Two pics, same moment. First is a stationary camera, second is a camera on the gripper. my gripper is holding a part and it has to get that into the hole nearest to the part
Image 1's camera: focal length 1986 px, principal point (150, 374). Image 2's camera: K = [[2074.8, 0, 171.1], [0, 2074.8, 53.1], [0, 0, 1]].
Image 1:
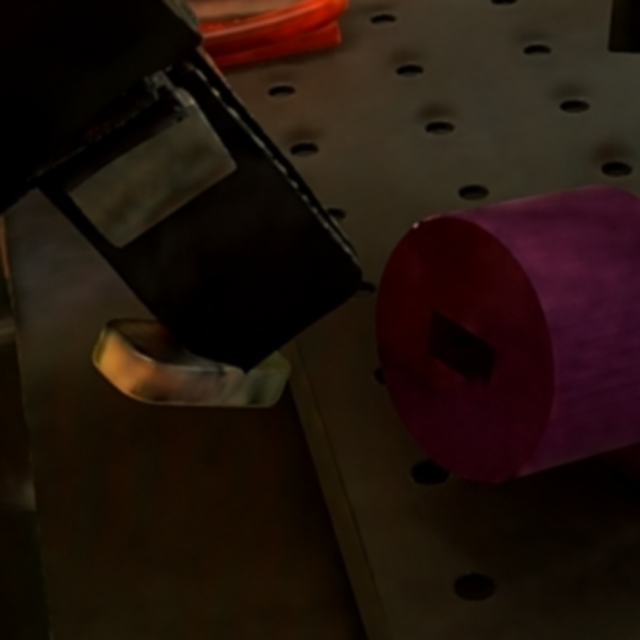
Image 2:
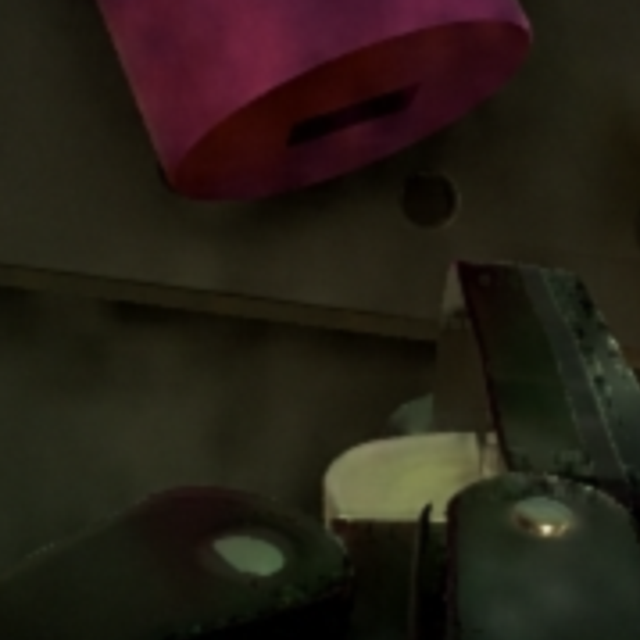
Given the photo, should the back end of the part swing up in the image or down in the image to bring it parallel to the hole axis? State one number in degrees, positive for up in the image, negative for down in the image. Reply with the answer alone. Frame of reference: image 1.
-10.8
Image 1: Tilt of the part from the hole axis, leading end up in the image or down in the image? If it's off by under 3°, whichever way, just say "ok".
Down
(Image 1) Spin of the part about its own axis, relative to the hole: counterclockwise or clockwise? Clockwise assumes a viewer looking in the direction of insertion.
Clockwise
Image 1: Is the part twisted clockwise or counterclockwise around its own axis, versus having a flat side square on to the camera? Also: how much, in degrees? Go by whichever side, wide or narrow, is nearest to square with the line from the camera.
Clockwise, 30.0°
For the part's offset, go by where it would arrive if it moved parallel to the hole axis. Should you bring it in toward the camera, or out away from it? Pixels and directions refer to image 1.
In toward the camera
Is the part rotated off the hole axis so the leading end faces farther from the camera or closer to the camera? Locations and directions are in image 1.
Farther
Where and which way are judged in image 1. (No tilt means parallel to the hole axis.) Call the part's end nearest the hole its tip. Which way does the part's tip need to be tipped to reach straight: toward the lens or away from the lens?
Toward the lens, by 13.4°.
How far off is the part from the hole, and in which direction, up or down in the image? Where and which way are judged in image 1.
3.5 mm up
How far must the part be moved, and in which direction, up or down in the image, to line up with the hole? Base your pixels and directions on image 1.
3.5 mm down
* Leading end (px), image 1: (267, 366)
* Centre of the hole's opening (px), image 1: (460, 350)
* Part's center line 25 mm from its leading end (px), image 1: (117, 359)
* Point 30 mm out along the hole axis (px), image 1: (272, 394)
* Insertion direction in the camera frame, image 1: [0.84, -0.19, 0.50]
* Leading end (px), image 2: (419, 410)
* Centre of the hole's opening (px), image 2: (353, 115)
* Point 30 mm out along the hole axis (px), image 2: (486, 422)
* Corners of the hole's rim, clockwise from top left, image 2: (293, 123), (423, 81), (410, 107), (284, 149)
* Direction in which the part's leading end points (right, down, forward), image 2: [-0.44, -0.70, 0.57]
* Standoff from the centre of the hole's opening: 27.2 mm
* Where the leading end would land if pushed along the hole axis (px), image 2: (301, 129)
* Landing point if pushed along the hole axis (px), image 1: (435, 328)
